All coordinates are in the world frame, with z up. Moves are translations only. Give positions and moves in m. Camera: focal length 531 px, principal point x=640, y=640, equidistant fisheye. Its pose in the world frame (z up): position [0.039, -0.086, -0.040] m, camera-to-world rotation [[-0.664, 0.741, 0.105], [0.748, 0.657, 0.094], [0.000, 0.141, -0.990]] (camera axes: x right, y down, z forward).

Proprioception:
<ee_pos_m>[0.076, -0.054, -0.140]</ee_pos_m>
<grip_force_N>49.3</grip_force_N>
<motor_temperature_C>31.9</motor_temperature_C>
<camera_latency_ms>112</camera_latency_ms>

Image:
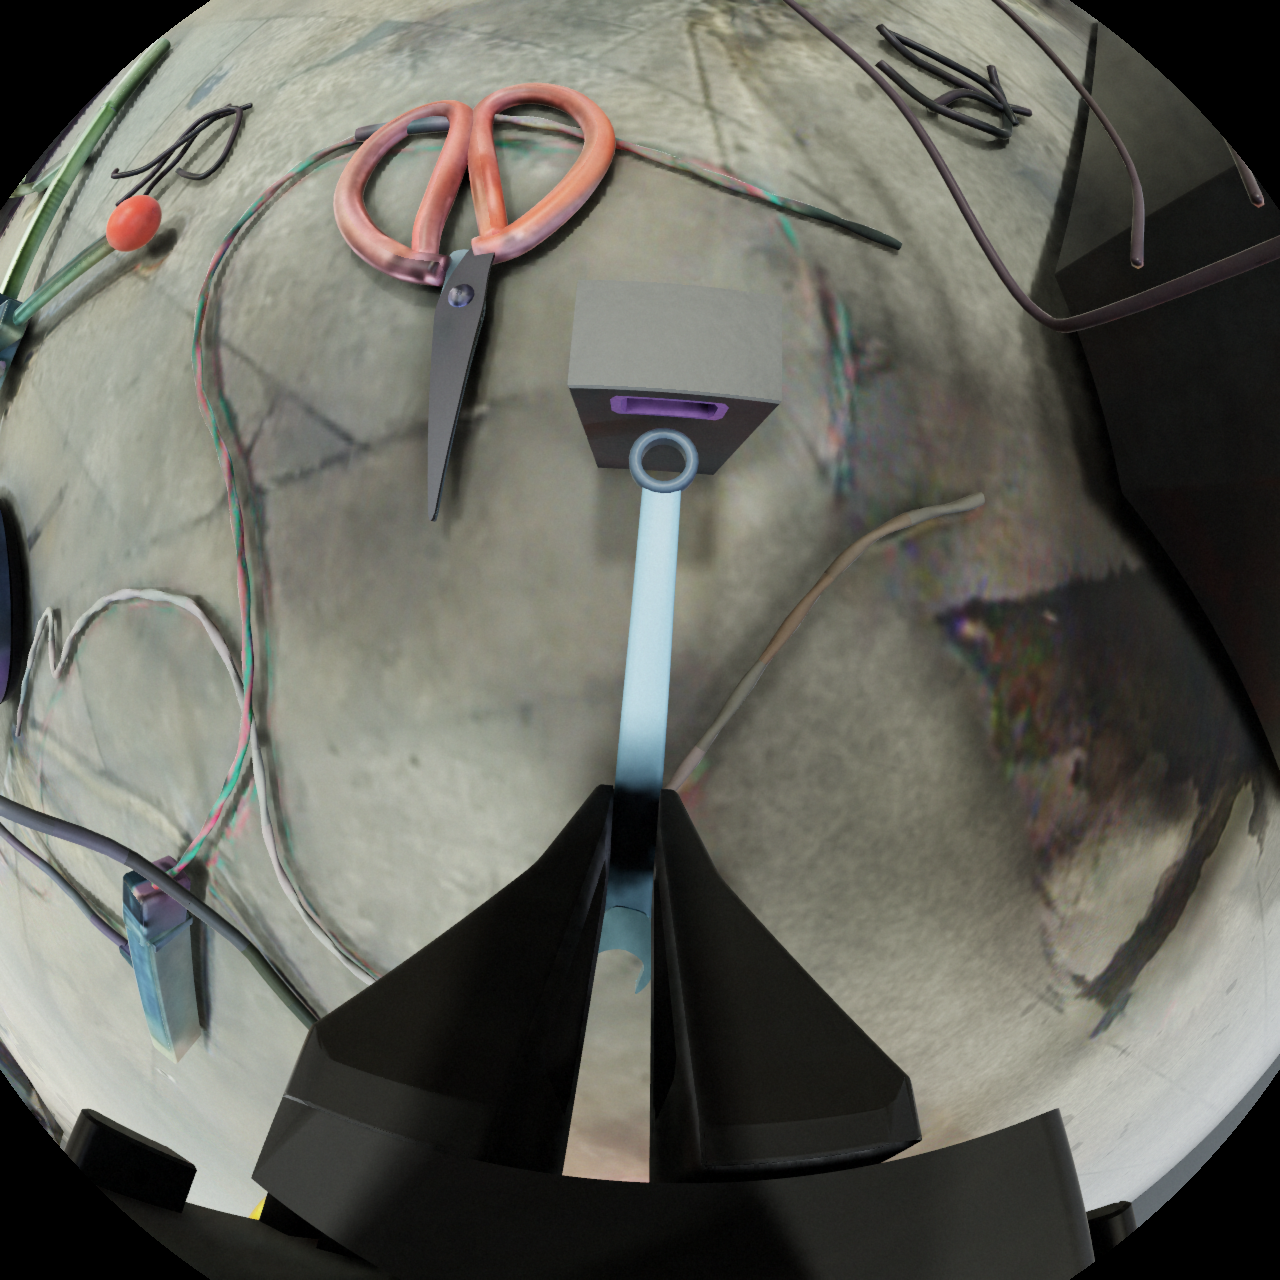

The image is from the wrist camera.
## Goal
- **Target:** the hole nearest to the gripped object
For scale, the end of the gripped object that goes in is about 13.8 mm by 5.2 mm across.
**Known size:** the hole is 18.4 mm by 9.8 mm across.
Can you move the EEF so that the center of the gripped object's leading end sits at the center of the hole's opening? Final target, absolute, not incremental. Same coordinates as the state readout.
[0.073, -0.056, -0.134]
